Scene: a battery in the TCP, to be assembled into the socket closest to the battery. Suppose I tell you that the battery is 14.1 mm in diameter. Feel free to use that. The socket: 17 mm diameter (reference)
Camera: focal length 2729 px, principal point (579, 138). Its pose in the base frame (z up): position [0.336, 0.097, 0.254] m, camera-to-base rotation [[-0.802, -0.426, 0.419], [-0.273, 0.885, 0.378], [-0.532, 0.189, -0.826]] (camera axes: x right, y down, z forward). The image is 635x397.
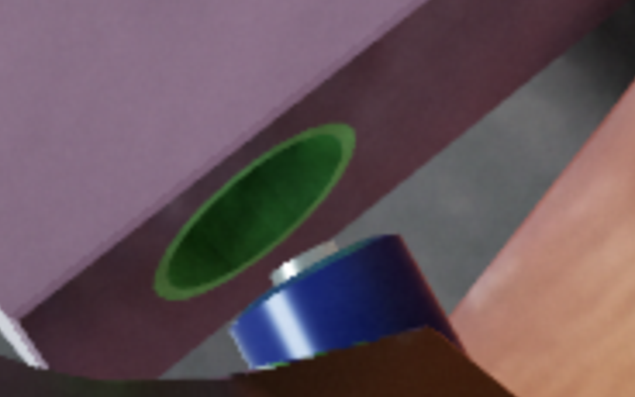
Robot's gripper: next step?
Swing the battery's rear end 12° to the right and 11° toward the viewer, pivoting on its leading end. Move the battery 9 mm away from the viewer. Then push it straight in.
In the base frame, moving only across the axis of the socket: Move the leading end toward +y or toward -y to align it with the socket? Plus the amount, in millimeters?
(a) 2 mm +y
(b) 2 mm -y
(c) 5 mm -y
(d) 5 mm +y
d
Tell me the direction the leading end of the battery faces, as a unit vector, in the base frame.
[0.81, -0.59, 0.03]
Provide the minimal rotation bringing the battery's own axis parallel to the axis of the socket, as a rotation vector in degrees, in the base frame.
[1, 1, 16]
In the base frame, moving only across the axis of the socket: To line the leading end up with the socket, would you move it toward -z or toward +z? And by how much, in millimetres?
-z, 7 mm
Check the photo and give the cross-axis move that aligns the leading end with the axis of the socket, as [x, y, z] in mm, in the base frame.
[2.0, 5.2, -6.8]
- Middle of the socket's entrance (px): (256, 212)
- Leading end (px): (301, 258)
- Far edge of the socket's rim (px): (278, 238)
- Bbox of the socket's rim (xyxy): [166, 134, 343, 289]
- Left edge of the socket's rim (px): (170, 286)
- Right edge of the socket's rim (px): (341, 139)
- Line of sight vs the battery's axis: 84°
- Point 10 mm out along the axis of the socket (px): (338, 307)
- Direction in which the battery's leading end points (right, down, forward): [-0.50, -0.86, 0.09]
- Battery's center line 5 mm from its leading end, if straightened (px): (345, 308)
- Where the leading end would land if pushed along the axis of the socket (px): (234, 181)
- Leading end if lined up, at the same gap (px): (321, 287)
